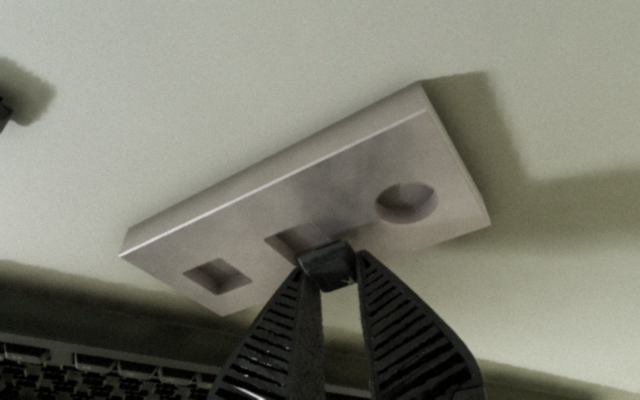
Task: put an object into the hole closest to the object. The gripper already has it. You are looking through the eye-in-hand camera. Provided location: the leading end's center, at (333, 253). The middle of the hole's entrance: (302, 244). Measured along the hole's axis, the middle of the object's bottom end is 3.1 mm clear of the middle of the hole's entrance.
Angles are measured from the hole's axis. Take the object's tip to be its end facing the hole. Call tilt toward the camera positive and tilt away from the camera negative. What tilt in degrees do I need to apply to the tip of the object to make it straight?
+8°

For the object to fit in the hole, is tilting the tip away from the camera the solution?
No

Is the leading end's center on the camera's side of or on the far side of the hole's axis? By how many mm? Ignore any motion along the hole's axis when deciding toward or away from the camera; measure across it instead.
Far side, 0.6 mm

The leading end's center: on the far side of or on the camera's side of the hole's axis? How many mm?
Far side, 0.6 mm

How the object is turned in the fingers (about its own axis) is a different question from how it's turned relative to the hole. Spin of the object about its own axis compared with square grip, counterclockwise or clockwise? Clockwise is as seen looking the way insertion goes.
Counterclockwise

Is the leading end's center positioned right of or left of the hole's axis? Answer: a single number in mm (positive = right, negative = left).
10.8
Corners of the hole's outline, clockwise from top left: (262, 239), (310, 219), (341, 249), (295, 266)
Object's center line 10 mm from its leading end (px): (333, 276)
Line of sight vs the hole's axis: 54°
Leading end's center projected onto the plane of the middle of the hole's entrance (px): (333, 246)
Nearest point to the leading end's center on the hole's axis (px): (302, 252)
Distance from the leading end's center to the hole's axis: 10.8 mm
